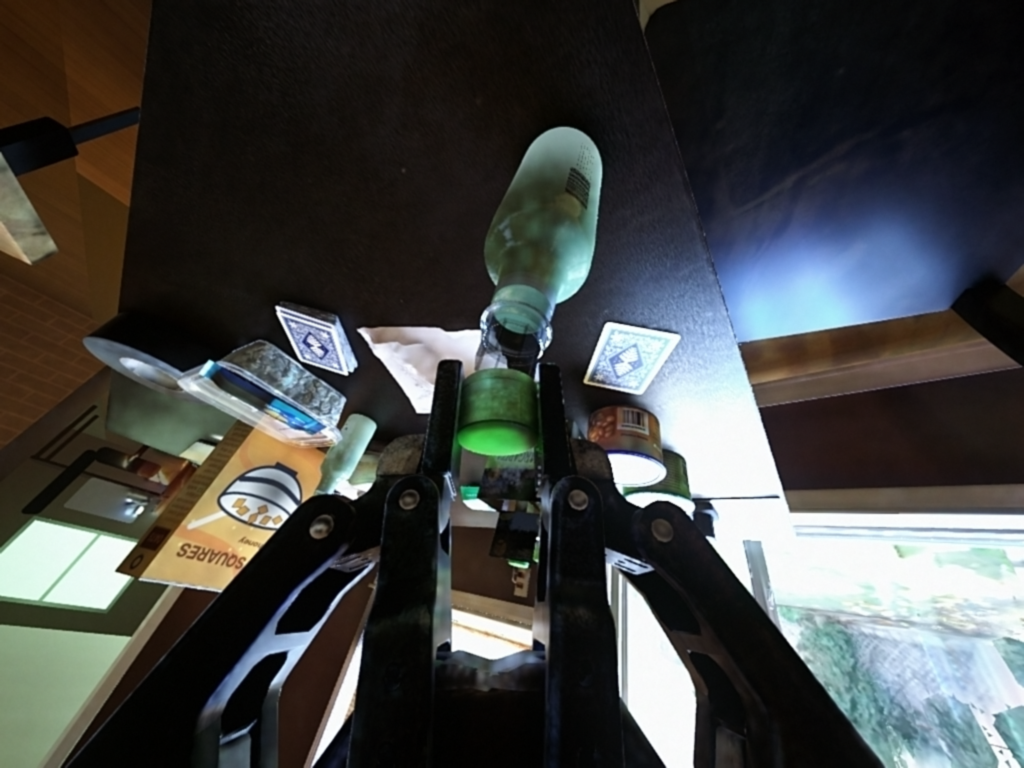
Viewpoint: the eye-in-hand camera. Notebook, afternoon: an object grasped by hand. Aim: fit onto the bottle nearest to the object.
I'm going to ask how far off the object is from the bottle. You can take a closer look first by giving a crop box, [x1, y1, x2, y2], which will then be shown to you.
[400, 320, 570, 490]
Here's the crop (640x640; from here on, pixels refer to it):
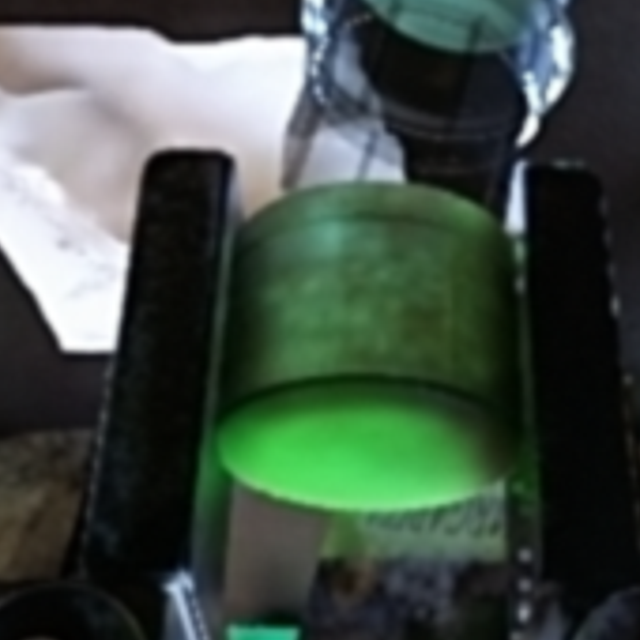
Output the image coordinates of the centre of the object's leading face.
(375, 266)
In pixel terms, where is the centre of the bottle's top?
(391, 190)
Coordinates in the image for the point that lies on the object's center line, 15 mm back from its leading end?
(369, 422)
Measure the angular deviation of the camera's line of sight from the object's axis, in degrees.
57 deg
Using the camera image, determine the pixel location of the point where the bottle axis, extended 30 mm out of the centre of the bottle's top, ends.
(295, 516)
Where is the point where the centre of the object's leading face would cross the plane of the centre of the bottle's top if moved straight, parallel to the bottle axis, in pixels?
(383, 238)
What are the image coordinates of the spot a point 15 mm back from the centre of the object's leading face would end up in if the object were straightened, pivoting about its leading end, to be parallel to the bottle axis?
(332, 414)
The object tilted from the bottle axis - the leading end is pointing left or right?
Left
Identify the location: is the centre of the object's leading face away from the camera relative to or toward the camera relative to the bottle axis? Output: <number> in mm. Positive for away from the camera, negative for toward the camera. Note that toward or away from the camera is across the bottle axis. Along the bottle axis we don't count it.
7.1
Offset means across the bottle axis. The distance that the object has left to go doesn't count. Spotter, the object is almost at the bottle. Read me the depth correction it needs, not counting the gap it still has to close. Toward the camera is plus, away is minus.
+7.1 mm
